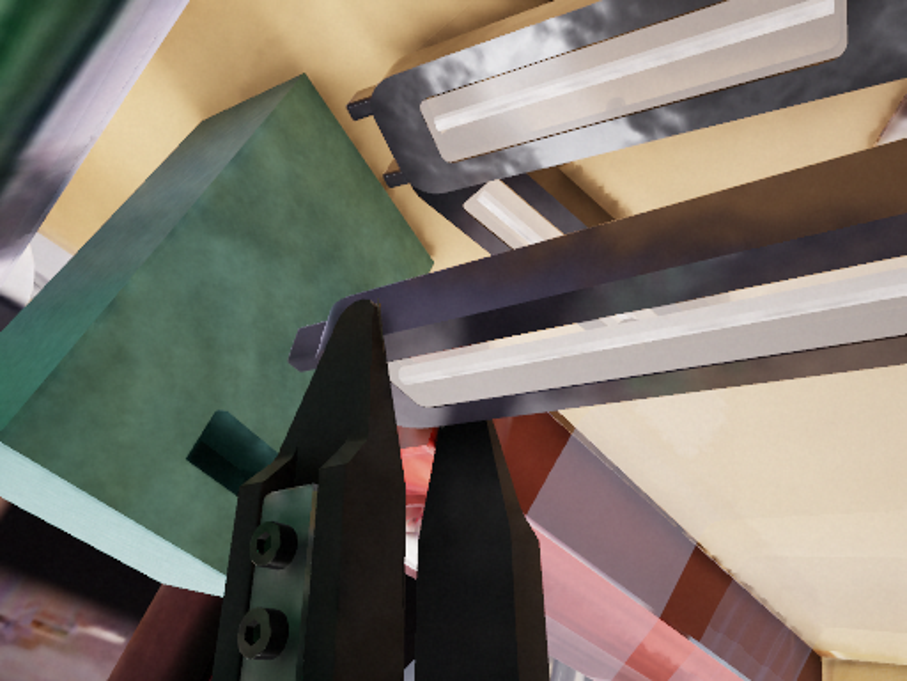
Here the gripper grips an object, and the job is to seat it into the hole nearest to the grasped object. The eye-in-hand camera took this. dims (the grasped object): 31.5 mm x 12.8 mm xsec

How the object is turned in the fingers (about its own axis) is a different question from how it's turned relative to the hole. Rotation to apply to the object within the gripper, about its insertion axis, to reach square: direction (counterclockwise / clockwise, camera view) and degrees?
counterclockwise, 8°

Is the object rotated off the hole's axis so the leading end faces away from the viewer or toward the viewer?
Toward

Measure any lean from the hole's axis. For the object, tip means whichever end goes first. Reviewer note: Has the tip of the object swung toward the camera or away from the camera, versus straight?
The tip has swung 2° toward the camera.

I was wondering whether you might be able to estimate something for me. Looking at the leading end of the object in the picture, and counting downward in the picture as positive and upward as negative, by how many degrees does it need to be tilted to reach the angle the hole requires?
-6°

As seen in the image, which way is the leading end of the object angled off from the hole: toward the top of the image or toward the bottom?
bottom

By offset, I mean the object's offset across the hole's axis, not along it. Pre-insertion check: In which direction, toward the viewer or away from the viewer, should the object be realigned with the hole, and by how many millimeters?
Away from the viewer, 4 mm

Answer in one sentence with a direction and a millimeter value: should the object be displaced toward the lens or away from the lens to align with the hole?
It should be displaced 4 mm away from the lens.

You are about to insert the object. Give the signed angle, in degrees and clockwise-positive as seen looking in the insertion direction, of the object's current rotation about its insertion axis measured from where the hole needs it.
-7°

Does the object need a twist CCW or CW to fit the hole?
It needs a 7° twist CW.
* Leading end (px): (330, 375)
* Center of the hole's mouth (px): (252, 469)
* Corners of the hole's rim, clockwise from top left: (219, 404), (308, 478), (283, 529), (185, 459)
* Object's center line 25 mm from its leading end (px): (428, 355)
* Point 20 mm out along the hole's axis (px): (311, 471)
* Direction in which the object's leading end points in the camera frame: [-0.84, 0.18, 0.50]
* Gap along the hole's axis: 30 mm
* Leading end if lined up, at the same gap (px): (343, 473)
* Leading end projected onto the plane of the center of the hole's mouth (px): (240, 382)
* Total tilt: 6 degrees
